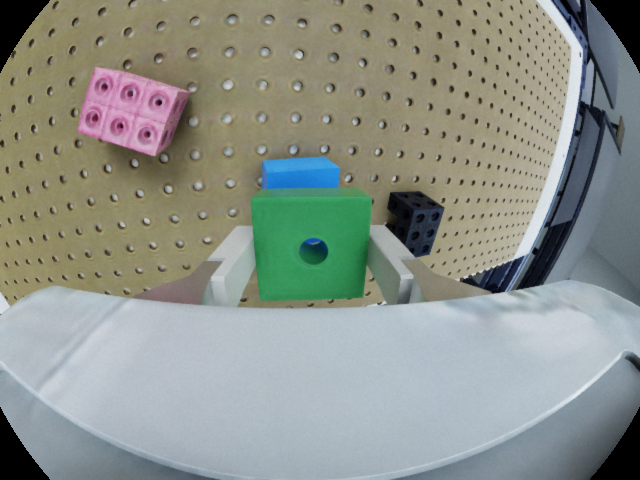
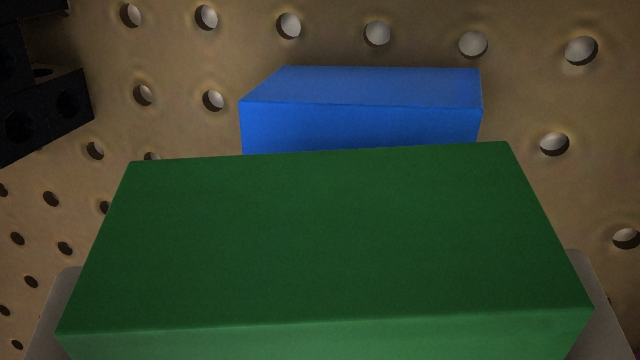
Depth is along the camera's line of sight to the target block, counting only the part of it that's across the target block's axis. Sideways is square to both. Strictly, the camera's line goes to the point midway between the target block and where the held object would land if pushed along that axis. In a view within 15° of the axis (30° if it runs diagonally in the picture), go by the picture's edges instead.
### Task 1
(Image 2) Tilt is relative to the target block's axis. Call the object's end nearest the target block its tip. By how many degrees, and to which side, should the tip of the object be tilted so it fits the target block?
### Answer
19° to the right
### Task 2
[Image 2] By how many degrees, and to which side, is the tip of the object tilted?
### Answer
19° to the left
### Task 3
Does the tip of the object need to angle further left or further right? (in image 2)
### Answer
Further right
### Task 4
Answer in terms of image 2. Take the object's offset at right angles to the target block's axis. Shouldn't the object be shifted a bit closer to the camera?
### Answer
No
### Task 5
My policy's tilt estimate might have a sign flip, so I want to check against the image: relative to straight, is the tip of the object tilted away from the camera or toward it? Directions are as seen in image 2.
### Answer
The tip is tilted toward the camera.
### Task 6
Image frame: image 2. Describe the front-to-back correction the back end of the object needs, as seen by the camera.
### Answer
Leaning toward the camera
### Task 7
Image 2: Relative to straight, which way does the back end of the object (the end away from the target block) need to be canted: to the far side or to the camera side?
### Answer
Camera side
